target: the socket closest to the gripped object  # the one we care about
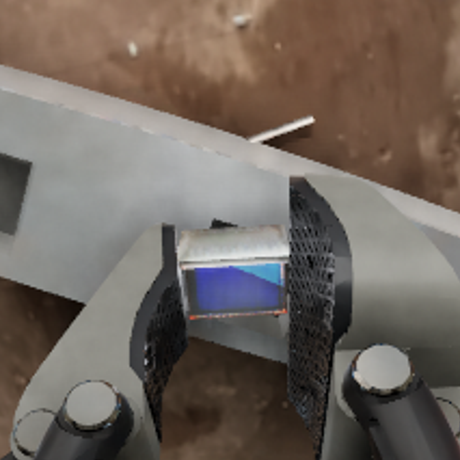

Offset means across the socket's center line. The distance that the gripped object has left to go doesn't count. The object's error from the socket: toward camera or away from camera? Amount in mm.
Toward camera, 3.3 mm.
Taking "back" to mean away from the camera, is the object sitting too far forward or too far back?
too far forward
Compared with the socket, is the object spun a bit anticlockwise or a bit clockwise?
anticlockwise
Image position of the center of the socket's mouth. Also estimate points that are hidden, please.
(249, 281)
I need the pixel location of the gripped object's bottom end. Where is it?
(235, 271)
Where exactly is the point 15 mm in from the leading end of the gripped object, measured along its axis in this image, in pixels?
(236, 297)
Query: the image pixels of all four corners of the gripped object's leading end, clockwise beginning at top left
(182, 230), (283, 224), (286, 311), (190, 317)
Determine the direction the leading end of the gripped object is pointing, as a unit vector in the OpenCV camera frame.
[0.04, -0.30, 0.95]
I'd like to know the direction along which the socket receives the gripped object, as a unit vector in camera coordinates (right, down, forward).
[0.03, -0.34, 0.94]
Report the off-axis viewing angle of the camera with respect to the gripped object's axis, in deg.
19 deg
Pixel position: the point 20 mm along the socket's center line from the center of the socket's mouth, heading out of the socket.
(253, 321)
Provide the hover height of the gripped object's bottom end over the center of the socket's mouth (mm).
2.1 mm
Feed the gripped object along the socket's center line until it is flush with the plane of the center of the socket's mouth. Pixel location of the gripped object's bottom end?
(235, 268)
